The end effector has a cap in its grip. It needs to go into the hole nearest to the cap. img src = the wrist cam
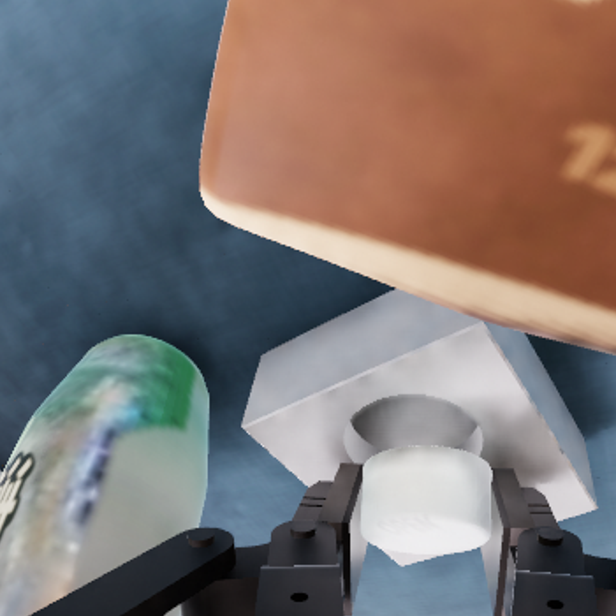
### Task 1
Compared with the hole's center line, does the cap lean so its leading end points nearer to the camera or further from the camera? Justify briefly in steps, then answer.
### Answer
Leading end at [427, 472]
10 mm back along its center line: [426, 512]
If it were straight, that would be at [426, 506]
The difference has a component of 6.8 px further from the camera
At about 2.48 px/mm, that's 6.8 / 2.48 = 2.7 mm
Its back end leans asin(2.7 / 10) = 16° that way, so its leading end points nearer to the camera
Answer: nearer
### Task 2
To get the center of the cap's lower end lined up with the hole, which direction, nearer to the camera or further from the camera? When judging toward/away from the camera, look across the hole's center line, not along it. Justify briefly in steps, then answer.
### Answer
Leading end at [427, 472], hole at [413, 443]
Gap along the axis ≈ 6.3 mm
Pushed straight in, it lands at [427, 451]
Its miss has a component of 7.9 px further from the camera
Scale that way ≈ 2.68 px/mm
Offset = 7.9 / 2.68 = 2.9 mm
Answer: nearer
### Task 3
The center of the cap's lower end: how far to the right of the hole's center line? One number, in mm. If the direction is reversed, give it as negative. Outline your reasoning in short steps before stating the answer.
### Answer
Leading end at [427, 472], hole at [413, 443]
Gap along the axis ≈ 6.3 mm
Pushed straight in, it lands at [427, 451]
Its miss has a component of 14.6 px to the right
Scale that way ≈ 4.13 px/mm
Offset = 14.6 / 4.13 = 3.5 mm
Answer: 3.5
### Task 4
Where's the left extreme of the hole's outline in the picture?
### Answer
[343, 442]
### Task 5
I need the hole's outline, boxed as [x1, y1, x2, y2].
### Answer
[344, 394, 482, 485]
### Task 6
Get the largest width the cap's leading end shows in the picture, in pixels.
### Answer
128 px
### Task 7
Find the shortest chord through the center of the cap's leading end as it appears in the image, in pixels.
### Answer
49 px
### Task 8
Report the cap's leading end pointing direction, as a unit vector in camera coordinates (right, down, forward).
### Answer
[0.03, -0.89, 0.45]
